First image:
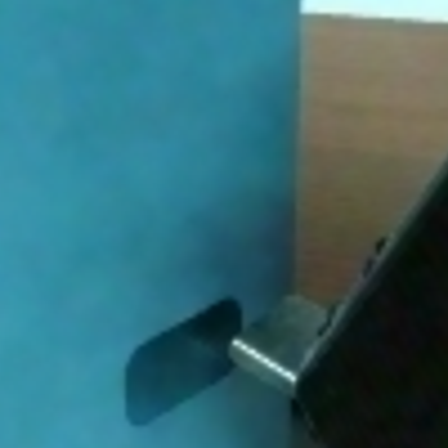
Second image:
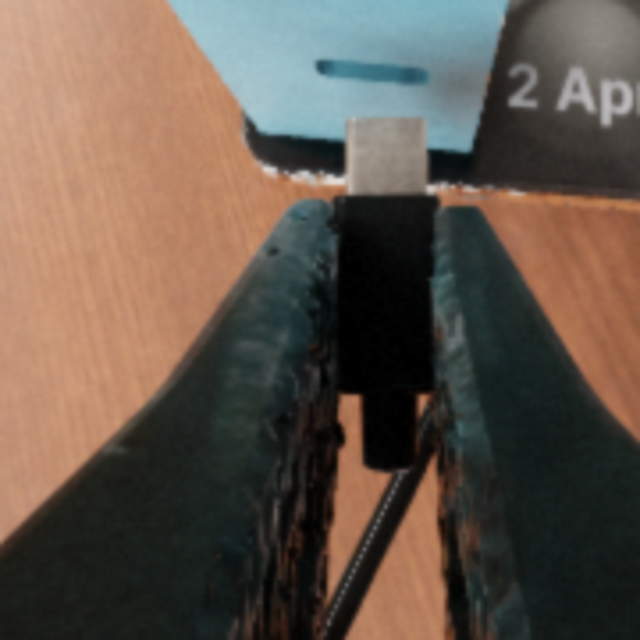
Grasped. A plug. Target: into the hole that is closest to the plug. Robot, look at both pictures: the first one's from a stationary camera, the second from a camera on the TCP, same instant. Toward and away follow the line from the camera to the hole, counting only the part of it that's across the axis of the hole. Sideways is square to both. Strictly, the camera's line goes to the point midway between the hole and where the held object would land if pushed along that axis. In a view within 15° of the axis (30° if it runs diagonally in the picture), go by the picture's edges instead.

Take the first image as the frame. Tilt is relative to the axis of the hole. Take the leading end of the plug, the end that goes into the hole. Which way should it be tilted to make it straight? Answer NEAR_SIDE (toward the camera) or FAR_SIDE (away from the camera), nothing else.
FAR_SIDE
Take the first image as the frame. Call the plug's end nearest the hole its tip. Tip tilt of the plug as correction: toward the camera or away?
As correction, the tip should be tilted 9° away from the camera.
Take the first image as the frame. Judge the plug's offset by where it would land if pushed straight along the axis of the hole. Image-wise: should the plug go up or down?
Down
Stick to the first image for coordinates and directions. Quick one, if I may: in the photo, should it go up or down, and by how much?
Down, 5.3 mm
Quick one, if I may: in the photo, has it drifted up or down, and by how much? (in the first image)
Up, 5.3 mm
